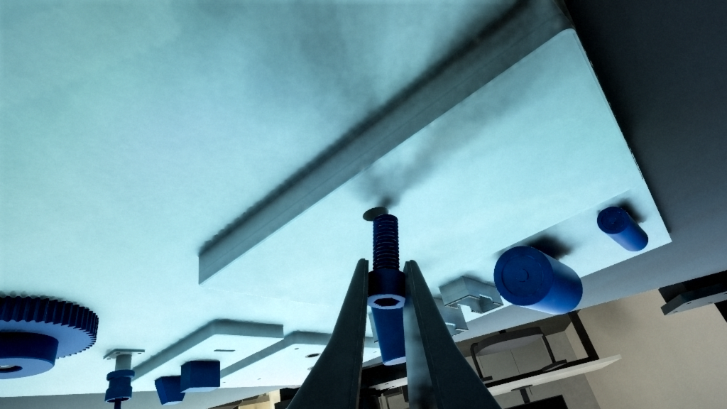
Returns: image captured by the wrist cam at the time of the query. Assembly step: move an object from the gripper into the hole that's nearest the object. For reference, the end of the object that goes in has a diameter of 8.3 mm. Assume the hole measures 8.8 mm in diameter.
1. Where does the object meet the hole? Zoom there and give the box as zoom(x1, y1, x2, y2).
zoom(300, 140, 470, 310)
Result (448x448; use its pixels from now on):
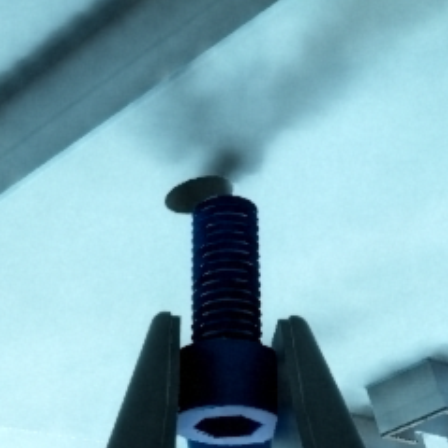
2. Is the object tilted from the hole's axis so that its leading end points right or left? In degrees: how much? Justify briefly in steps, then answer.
Leading end at (225, 210)
20 mm back along its center line: (225, 357)
If it were straight, that would be at (264, 356)
The difference has a component of 38.1 px left
At about 8.63 px/mm, that's 38.1 / 8.63 = 4.4 mm
Its back end leans asin(4.4 / 20) = 13° that way, so its leading end points right
Final answer: Right, 13 degrees
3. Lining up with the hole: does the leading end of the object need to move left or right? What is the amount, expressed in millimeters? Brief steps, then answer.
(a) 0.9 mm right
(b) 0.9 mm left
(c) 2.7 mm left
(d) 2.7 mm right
Leading end at (225, 210), hole at (199, 195)
Gap along the axis ≈ 4.2 mm
Pushed straight in, it lands at (217, 182)
Its miss has a component of 20.7 px right
Scale that way ≈ 7.76 px/mm
Offset = 20.7 / 7.76 = 2.7 mm
Final answer: c
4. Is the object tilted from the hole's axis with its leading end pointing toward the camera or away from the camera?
Away
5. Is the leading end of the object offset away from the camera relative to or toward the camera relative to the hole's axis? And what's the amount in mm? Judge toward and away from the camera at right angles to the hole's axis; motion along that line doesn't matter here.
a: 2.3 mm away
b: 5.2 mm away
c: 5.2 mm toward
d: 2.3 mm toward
d
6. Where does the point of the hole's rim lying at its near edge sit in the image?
(194, 179)
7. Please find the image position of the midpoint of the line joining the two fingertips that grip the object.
(223, 328)
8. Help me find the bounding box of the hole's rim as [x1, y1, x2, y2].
[165, 176, 232, 214]
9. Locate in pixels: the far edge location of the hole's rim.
(204, 211)
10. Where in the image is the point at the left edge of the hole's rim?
(165, 204)
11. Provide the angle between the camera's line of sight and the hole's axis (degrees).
61 degrees
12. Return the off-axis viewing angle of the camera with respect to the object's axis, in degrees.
58 degrees
